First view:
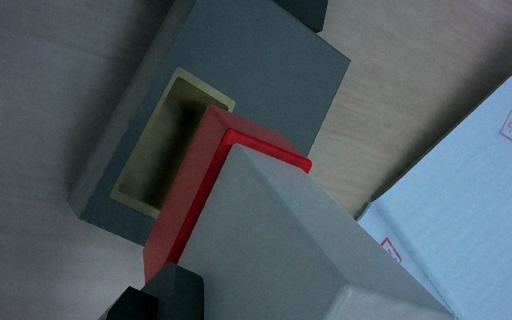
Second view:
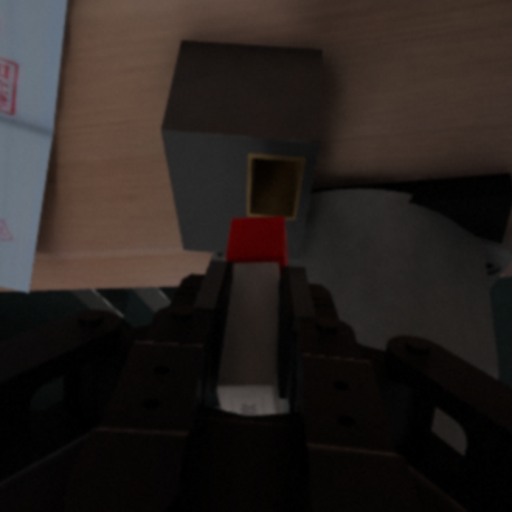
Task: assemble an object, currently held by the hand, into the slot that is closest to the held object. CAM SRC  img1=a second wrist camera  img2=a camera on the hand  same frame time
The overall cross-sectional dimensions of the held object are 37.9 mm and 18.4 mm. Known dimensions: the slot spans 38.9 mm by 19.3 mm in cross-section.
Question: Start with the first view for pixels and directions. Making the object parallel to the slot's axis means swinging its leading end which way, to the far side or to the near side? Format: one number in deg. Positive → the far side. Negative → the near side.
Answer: -7

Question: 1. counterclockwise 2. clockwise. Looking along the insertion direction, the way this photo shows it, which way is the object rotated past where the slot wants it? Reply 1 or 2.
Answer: 1

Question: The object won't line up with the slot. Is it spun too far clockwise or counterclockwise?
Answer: It's spun 8° too far counterclockwise.

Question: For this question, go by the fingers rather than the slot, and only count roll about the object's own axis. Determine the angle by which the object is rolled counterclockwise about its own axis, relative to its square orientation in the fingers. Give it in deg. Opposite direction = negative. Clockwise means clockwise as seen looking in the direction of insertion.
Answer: +9

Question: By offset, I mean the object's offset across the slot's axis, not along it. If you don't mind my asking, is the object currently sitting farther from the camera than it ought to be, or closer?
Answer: closer

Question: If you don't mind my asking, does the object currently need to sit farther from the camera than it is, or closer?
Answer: farther

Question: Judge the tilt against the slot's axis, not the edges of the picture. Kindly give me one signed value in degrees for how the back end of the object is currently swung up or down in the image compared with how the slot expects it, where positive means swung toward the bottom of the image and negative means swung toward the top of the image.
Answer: +18°

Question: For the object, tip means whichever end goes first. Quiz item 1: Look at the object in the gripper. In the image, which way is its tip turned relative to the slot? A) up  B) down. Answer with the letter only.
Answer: A

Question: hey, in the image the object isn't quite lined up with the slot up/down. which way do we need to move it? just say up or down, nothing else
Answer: up

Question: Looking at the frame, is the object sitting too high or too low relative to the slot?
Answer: Too low

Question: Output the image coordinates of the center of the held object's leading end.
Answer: [210, 192]

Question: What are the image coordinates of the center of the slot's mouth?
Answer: [176, 146]

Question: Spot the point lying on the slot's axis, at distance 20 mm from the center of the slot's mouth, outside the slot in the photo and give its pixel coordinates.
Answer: [197, 147]

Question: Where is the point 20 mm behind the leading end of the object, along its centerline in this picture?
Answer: [229, 233]

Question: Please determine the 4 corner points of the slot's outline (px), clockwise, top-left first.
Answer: [177, 75], [229, 107], [174, 217], [116, 190]

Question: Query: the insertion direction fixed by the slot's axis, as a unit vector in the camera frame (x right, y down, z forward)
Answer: [-0.43, -0.03, 0.90]

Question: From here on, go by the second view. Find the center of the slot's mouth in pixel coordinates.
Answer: [273, 189]

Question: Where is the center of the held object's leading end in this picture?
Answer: [262, 257]

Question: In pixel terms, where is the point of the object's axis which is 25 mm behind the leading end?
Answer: [259, 309]

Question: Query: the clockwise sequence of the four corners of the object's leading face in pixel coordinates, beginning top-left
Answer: [231, 217], [285, 214], [291, 294], [243, 295]

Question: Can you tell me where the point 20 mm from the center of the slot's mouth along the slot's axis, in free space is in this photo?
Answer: [270, 230]

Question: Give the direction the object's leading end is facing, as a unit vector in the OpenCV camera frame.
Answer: [0.07, -0.63, 0.78]

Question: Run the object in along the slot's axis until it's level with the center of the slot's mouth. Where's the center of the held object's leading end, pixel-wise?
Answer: [269, 173]

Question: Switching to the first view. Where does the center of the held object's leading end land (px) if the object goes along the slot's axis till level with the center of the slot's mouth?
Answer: [166, 180]

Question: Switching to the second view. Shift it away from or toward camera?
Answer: Away

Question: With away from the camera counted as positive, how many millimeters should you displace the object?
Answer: 10 mm
